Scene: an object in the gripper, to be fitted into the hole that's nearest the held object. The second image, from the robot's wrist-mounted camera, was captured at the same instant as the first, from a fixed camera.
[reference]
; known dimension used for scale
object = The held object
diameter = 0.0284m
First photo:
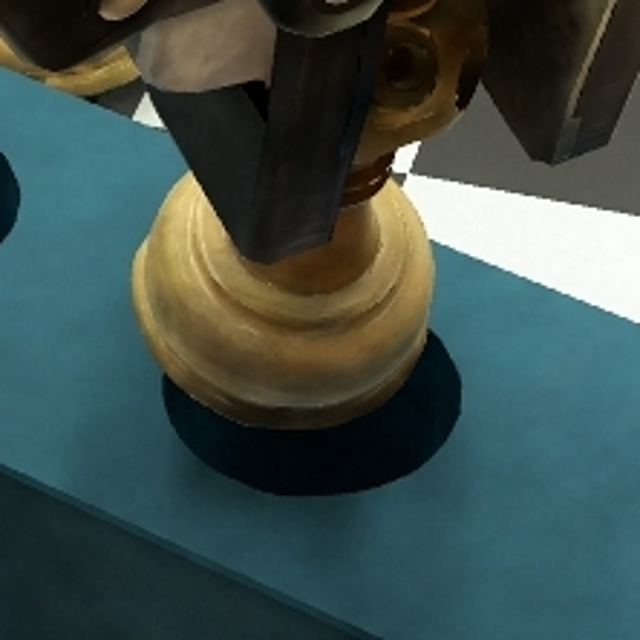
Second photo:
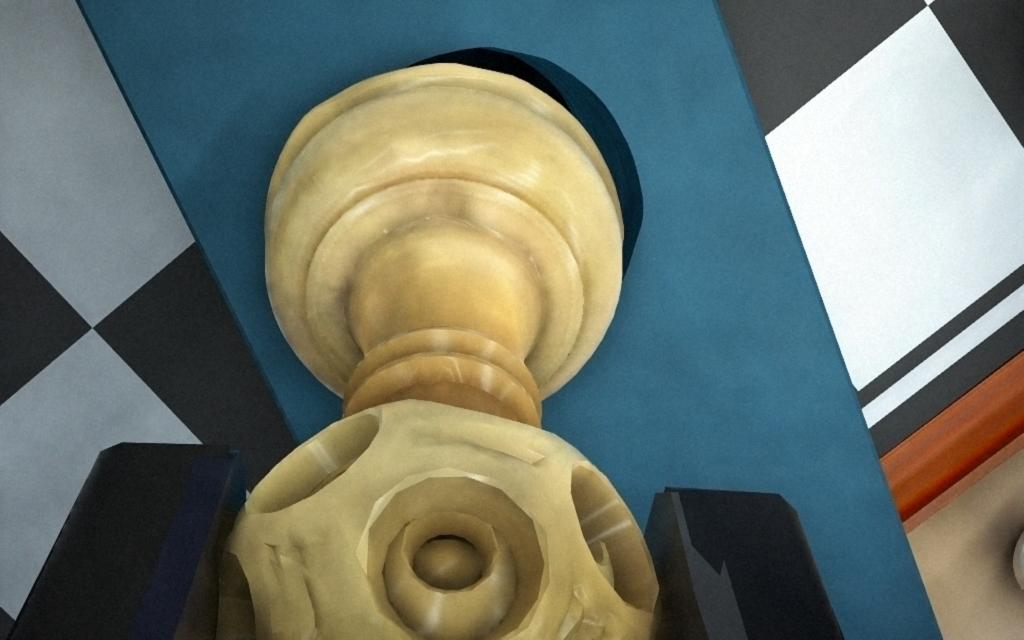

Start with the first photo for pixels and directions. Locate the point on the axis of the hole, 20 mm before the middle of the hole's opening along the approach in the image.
(316, 233)

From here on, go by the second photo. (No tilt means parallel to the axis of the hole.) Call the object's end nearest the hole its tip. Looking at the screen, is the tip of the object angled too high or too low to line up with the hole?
Too high

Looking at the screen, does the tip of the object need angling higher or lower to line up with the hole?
Lower

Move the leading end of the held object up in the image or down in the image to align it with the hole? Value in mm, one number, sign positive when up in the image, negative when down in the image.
-0.4

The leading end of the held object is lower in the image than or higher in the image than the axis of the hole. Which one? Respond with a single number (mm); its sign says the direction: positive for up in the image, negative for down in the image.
0.4

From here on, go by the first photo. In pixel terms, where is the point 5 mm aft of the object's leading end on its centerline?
(287, 277)

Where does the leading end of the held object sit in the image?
(280, 306)

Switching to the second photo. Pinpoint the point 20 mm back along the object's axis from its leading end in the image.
(438, 367)

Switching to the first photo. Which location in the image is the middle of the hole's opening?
(313, 390)

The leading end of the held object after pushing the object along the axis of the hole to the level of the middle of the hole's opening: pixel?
(278, 403)

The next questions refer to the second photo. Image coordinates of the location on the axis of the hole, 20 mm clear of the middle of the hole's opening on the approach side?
(496, 251)

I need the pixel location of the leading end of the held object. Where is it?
(443, 231)

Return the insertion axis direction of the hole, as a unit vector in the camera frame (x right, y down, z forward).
[-0.08, -0.23, 0.97]

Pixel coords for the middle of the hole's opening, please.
(482, 213)

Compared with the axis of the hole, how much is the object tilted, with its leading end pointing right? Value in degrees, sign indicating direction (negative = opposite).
2

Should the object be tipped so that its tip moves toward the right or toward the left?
Its tip should move toward the left.

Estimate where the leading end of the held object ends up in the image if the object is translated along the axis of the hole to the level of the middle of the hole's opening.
(440, 209)

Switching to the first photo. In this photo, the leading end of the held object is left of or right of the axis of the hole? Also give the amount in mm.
3.3 mm left
